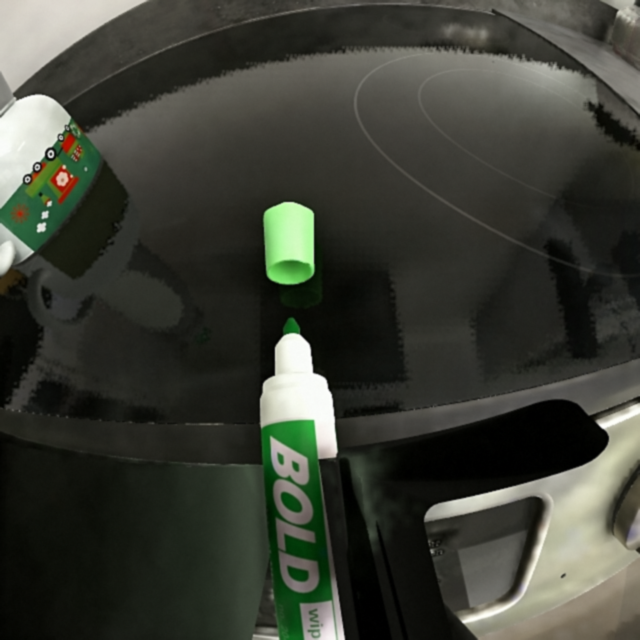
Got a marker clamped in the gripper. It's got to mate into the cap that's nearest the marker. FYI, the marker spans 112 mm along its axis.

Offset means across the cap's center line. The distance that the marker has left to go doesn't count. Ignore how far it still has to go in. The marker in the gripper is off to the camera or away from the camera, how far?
To the camera, 7.5 mm.
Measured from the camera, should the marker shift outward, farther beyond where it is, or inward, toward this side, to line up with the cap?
Outward
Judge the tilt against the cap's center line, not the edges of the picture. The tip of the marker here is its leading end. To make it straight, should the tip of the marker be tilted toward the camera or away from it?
The tip should be tilted 9° toward the camera.
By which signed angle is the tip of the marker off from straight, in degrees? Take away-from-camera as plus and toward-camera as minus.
+9°
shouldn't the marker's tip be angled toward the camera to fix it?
yes
